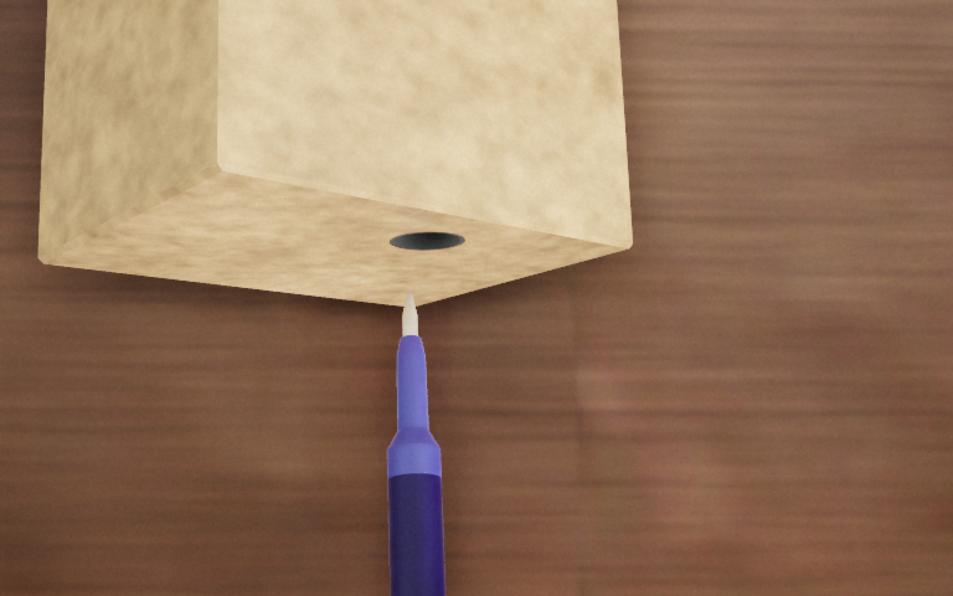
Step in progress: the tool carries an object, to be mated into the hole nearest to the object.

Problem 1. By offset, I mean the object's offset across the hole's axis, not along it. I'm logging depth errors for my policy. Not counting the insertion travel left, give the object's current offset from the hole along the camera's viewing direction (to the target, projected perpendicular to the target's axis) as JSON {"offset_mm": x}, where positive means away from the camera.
{"offset_mm": 3}

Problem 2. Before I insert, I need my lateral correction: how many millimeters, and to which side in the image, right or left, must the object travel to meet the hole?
2 mm, right

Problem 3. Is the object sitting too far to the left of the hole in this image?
Yes

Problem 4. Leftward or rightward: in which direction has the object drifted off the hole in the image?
Leftward

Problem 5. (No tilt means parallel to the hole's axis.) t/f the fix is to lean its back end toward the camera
false

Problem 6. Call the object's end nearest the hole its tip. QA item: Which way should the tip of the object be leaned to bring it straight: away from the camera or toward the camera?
The tip should be leaned 11° toward the camera.
